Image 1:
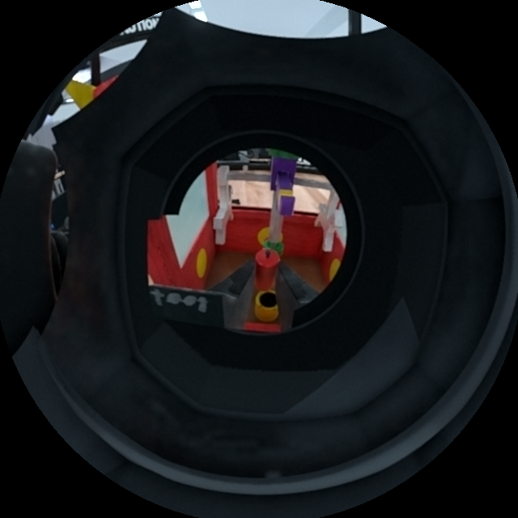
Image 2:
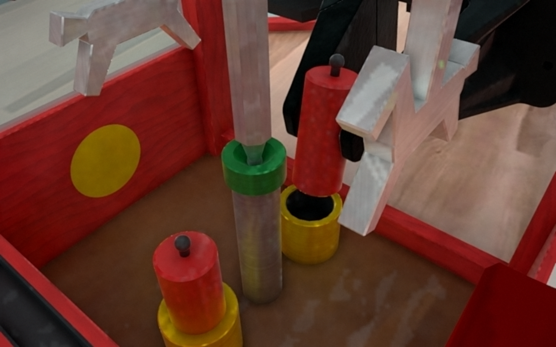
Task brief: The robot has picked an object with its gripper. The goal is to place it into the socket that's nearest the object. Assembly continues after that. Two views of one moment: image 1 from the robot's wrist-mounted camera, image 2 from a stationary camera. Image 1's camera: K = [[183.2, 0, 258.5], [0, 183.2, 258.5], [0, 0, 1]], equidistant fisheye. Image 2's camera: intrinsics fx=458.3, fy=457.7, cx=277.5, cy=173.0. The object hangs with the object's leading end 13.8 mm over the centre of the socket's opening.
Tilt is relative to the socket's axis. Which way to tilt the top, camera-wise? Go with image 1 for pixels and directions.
Away from the camera.

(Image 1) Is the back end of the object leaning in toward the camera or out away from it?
toward

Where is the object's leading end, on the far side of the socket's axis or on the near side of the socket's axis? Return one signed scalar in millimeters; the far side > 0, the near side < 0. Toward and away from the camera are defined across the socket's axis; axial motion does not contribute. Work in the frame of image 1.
4.0

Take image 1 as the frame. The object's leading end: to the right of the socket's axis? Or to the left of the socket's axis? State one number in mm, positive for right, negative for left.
-5.1

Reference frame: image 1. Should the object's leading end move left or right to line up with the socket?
Right
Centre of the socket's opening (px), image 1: [268, 299]
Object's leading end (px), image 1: [264, 283]
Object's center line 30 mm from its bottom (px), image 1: [267, 258]
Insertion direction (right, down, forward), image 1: [-0.05, 0.74, 0.67]
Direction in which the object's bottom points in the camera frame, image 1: [-0.04, 0.61, 0.79]
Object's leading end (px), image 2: [316, 183]
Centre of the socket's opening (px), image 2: [310, 202]
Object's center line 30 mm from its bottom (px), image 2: [333, 83]
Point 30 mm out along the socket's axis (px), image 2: [313, 122]
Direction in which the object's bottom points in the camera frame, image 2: [-0.09, 0.83, 0.55]
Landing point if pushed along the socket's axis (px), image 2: [314, 217]
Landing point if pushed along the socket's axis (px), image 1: [262, 294]
